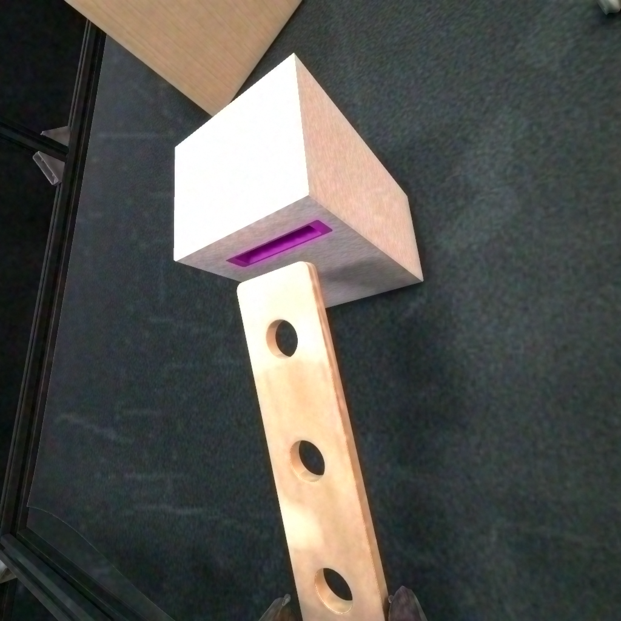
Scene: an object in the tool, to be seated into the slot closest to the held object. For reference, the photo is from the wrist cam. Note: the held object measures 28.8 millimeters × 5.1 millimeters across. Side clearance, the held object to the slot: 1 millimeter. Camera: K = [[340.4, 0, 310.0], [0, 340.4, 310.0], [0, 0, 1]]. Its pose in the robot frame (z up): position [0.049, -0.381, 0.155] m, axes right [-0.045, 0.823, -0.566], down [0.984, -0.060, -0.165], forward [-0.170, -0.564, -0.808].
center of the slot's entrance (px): (276, 246)
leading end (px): (272, 272)
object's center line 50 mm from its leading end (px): (306, 433)
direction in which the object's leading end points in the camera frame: [-0.21, -0.97, 0.09]
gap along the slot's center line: 0.009 m
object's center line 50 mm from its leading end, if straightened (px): (284, 442)
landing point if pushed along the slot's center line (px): (270, 247)
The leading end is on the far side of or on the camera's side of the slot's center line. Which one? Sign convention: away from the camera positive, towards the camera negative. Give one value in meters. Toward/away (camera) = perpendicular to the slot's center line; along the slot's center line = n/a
0.000
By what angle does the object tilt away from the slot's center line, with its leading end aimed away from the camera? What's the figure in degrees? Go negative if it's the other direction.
-9
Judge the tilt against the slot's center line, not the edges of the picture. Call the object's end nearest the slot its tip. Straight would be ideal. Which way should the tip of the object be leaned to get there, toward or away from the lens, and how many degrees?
Away from the lens, 9°
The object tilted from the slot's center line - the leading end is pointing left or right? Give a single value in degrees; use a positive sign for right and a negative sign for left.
-8
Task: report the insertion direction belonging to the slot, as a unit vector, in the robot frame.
[-0.99, -0.17, 0.00]
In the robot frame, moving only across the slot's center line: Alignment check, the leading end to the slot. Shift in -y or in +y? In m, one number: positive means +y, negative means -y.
+0.001
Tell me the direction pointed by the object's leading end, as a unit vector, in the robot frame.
[-0.96, -0.17, 0.21]
